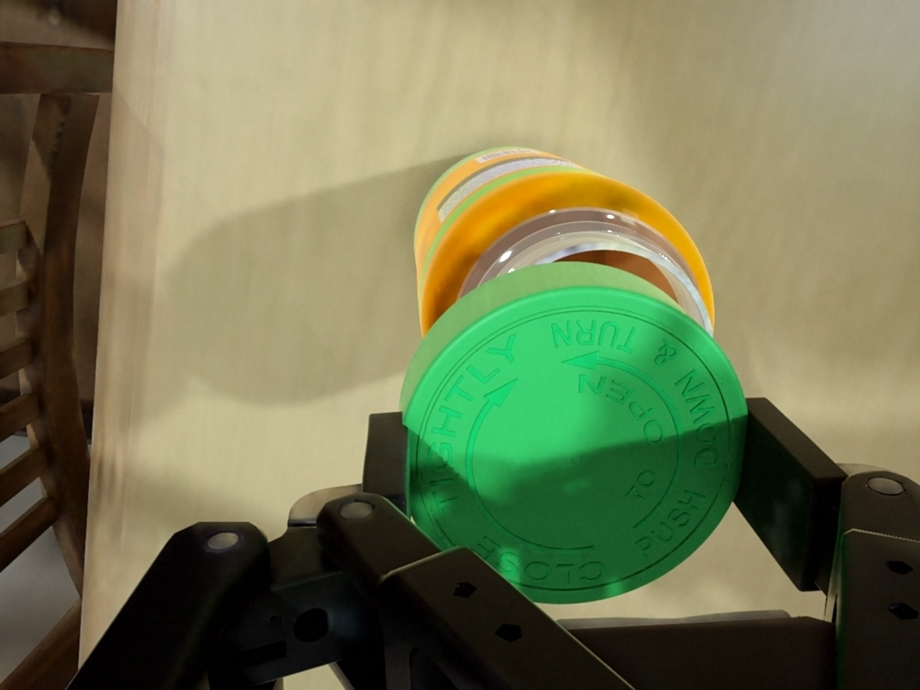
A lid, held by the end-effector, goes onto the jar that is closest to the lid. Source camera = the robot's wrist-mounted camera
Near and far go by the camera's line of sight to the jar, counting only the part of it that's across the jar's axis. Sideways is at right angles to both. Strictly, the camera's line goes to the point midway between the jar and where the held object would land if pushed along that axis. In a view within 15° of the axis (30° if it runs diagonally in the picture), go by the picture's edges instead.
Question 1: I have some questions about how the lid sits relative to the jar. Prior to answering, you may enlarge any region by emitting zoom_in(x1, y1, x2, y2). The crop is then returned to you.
zoom_in(150, 50, 720, 620)
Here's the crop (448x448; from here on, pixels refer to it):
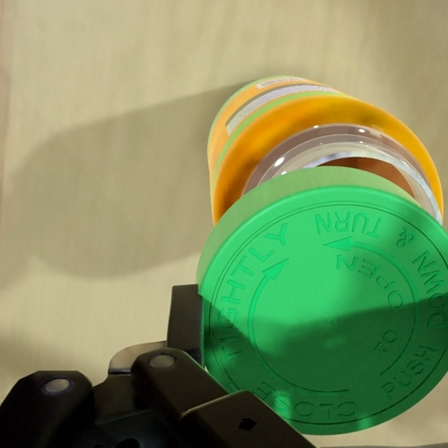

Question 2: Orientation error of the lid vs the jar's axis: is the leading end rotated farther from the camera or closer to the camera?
closer

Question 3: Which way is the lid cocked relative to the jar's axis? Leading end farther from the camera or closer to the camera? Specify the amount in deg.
closer, 2°

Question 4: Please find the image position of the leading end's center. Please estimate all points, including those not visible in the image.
[321, 289]

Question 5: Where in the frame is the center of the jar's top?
[351, 244]

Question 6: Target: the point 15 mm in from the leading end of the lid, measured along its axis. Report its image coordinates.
[332, 314]

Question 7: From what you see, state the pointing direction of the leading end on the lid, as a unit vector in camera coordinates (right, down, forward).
[-0.06, -0.33, 0.94]

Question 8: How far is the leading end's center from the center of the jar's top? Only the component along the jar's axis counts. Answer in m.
0.0337 m

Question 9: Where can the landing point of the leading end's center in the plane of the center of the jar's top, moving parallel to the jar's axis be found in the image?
[303, 249]

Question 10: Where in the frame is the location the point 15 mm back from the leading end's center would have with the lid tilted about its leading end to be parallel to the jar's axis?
[331, 312]

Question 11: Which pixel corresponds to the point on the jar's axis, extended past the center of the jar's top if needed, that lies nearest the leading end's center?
[378, 283]
